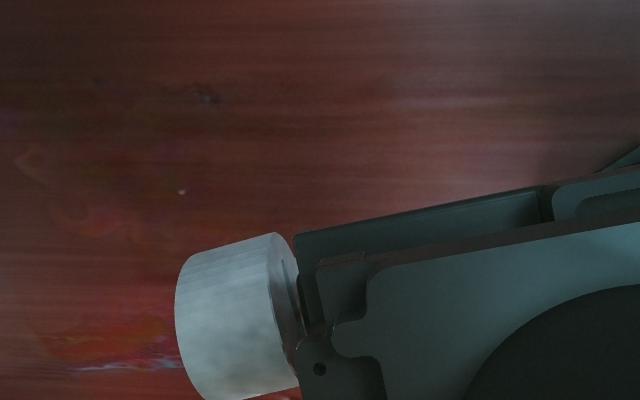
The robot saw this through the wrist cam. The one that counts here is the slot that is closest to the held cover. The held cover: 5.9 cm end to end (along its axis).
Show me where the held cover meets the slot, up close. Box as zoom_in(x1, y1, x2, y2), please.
zoom_in(150, 180, 370, 400)
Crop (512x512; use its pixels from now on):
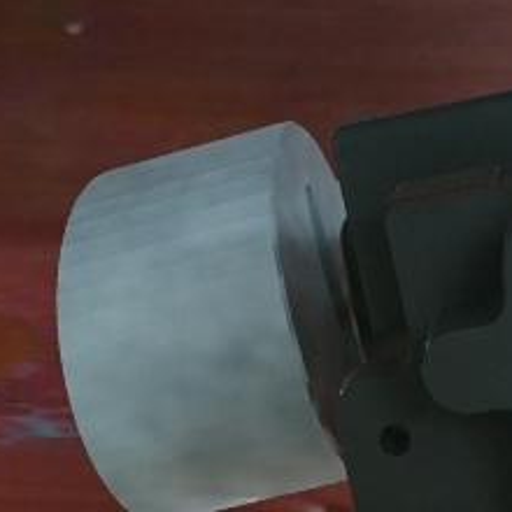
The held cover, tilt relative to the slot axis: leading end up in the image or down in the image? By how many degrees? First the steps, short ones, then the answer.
Leading end at (355, 316)
10 mm back along its center line: (410, 304)
If it were straight, that would be at (409, 303)
The difference has a component of 1.1 px down in the image
At about 5.82 px/mm, that's 1.1 / 5.82 = 0.2 mm
Its rear end leans asin(0.2 / 10) = 1° that way, so its leading end points up in the image
Answer: up, 1°
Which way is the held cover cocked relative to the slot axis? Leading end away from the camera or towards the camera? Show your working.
If it were straight, the held cover would be seen about 77° from end-on
It's seen about 86° from end-on
Its rear end leans 86 - 77 = 9° away from the camera, so its leading end points towards the camera
Answer: towards
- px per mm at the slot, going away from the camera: 1.3
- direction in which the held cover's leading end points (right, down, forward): [-0.98, 0.22, -0.04]
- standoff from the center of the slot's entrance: 2.8 mm
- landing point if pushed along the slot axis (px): (341, 320)
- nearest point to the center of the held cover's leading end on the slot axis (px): (349, 283)
